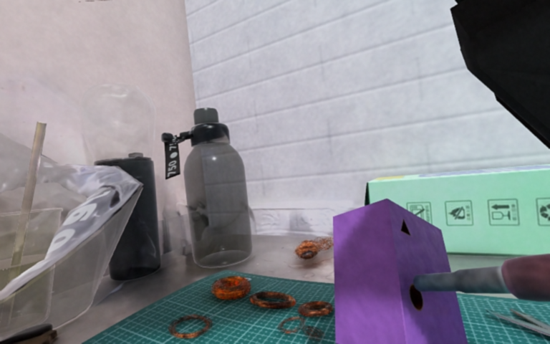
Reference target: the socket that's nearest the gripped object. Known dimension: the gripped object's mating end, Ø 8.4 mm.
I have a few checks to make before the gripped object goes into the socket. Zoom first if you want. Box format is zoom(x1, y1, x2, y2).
zoom(370, 234, 480, 344)
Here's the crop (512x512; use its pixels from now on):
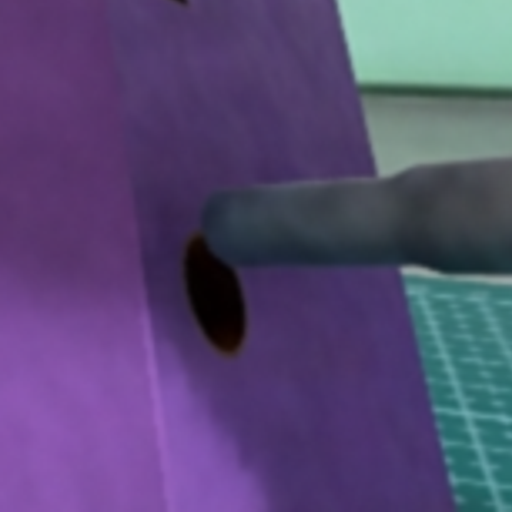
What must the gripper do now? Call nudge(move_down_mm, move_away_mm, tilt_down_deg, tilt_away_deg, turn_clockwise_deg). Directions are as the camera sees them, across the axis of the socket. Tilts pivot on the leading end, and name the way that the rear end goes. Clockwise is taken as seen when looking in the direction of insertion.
nudge(5.1, 4.0, -3, -1, 0)
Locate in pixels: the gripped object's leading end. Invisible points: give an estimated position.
(215, 228)
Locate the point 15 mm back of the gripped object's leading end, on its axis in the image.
(405, 220)
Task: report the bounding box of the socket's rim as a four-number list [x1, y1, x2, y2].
[185, 235, 245, 352]
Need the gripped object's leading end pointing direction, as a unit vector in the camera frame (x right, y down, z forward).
[-0.63, 0.32, 0.71]
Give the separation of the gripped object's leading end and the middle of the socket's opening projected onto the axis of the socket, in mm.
3 mm
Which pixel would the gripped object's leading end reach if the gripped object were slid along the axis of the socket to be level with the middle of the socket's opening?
(177, 232)
